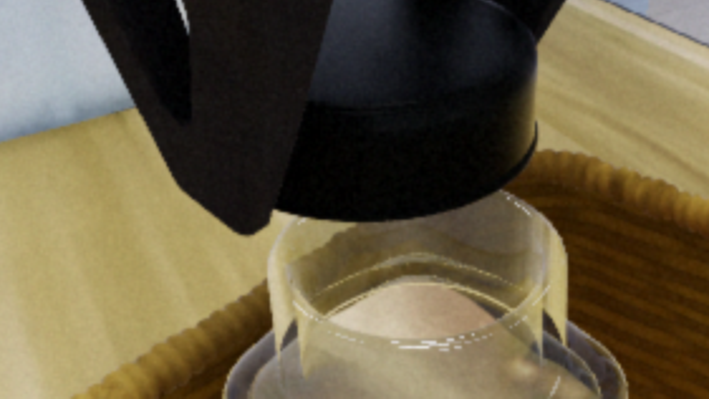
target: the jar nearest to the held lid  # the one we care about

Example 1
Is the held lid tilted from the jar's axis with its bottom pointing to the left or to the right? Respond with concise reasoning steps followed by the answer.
Bottom at (368, 129)
10 mm back along its center line: (366, 60)
If it were straight, that would be at (363, 60)
The difference has a component of 3.4 px to the right
At about 7.87 px/mm, that's 3.4 / 7.87 = 0.4 mm
Its rear end leans asin(0.4 / 10) = 2° that way, so its bottom points to the left
Final answer: left

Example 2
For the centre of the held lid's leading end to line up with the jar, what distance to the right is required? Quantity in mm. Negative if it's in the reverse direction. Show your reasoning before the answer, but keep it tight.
Bottom at (368, 129), jar at (413, 247)
Gap along the axis ≈ 12.0 mm
Pushed straight on, it lands at (374, 207)
Its miss has a component of 35.8 px to the left
Scale that way ≈ 7.63 px/mm
Offset = 35.8 / 7.63 = 4.7 mm
Final answer: 4.7

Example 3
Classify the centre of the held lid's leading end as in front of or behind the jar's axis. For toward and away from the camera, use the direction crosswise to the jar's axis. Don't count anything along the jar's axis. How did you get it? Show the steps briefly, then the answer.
Bottom at (368, 129), jar at (413, 247)
Gap along the axis ≈ 12.0 mm
Pushed straight on, it lands at (374, 207)
Its miss has a component of 42.8 px away from the viewer
Scale that way ≈ 4.37 px/mm
Offset = 42.8 / 4.37 = 9.8 mm
Final answer: behind
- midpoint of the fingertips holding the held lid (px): (357, 137)
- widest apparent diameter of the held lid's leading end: 336 px
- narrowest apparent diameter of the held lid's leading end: 164 px
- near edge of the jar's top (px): (423, 350)
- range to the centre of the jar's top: 12.5 cm
